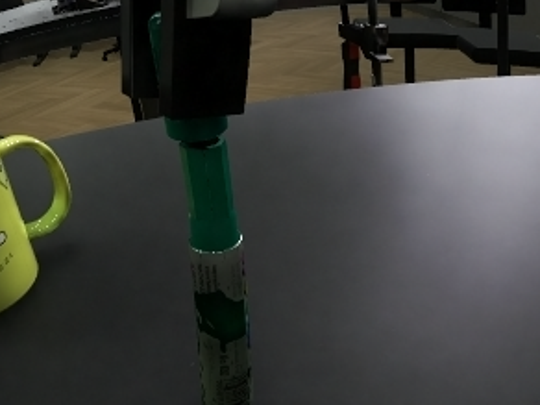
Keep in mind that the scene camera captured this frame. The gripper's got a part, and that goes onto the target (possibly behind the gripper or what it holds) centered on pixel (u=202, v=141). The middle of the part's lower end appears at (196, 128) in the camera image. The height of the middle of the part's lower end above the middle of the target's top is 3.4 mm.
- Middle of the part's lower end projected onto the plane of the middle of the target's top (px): (198, 139)
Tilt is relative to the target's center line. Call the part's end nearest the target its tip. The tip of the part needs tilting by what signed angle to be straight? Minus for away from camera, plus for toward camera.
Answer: +5.3°
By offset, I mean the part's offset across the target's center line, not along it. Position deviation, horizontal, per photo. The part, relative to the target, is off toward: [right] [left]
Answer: Left
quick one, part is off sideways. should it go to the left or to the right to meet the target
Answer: to the right
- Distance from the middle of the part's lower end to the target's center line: 2 mm
